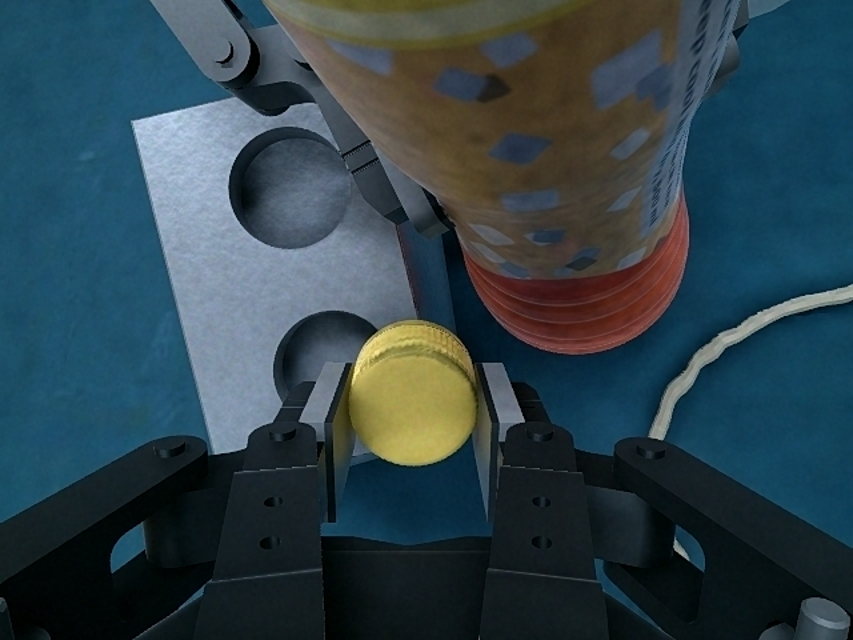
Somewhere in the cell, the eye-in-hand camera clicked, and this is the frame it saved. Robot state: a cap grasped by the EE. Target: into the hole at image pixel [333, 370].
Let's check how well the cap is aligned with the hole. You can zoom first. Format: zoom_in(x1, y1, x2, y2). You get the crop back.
zoom_in(120, 120, 640, 640)
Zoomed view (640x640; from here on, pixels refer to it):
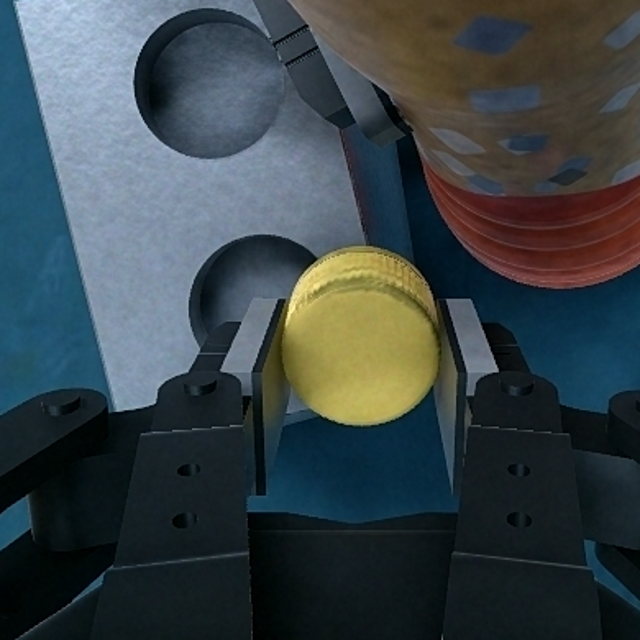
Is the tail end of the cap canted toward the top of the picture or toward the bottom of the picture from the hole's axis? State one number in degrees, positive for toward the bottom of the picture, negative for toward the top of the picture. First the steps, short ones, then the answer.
Leading end at (362, 316)
20 mm back along its center line: (361, 356)
If it were straight, that would be at (361, 328)
The difference has a component of 28.4 px toward the bottom of the picture
At about 5.42 px/mm, that's 28.4 / 5.42 = 5.2 mm
Its tail end leans asin(5.2 / 20) = 15° that way, so its leading end points toward the top of the picture
=> 15
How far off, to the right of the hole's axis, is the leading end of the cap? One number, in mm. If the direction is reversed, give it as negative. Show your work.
Leading end at (362, 316), hole at (263, 308)
Gap along the axis ≈ 11.5 mm
Pushed straight in, it lands at (362, 310)
Its miss has a component of 99.6 px to the right
Scale that way ≈ 4.48 px/mm
Offset = 99.6 / 4.48 = 22.2 mm
=> 22.2
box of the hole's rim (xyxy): [188, 234, 337, 382]
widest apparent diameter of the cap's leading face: 146 px
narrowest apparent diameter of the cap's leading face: 136 px
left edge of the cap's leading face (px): (288, 316)
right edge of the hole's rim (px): (337, 308)
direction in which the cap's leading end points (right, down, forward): [-0.01, -0.29, 0.96]
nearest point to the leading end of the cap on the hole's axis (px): (255, 314)
